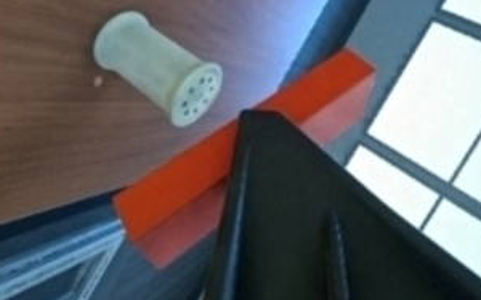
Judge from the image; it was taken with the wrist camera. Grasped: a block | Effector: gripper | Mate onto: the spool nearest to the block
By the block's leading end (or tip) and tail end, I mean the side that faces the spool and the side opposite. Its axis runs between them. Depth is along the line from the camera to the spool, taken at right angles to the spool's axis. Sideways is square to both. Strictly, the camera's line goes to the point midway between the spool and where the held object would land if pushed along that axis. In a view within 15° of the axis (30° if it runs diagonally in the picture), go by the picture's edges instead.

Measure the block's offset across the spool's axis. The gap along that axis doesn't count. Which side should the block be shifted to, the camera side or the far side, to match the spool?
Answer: The far side, 11.3 mm.
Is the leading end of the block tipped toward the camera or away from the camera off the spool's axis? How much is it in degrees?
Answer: Away, 10 degrees
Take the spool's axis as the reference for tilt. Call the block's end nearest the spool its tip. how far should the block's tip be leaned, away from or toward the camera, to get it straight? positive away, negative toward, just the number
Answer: -10°
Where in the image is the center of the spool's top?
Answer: (199, 96)
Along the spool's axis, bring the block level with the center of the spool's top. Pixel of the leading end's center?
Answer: (187, 89)
